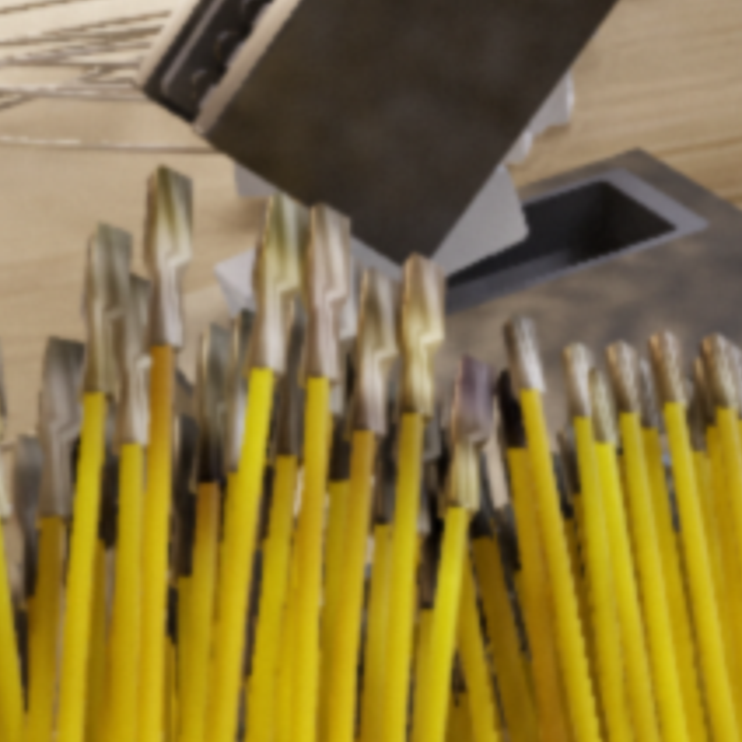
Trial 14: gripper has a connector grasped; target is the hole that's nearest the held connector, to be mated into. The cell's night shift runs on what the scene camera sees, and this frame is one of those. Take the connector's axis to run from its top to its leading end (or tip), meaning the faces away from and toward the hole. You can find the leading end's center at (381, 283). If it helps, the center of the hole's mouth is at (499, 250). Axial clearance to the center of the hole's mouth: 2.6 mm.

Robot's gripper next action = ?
Tilt the connector's top 10 deg to the right and 3 deg nearer to the camera, pivoting on its leading end. Move the connector 11.2 mm to the right and 8.5 mm further from the camera. Then push it straight in.
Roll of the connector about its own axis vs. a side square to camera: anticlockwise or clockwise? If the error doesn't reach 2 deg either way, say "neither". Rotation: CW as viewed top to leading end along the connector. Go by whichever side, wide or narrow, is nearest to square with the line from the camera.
anticlockwise
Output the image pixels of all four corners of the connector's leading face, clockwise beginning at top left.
(235, 327), (486, 208), (532, 237), (268, 363)
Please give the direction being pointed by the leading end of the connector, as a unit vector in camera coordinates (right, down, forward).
[0.33, 0.87, 0.36]
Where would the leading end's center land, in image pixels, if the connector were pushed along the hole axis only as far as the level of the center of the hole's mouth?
(385, 308)
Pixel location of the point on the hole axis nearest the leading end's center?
(496, 226)
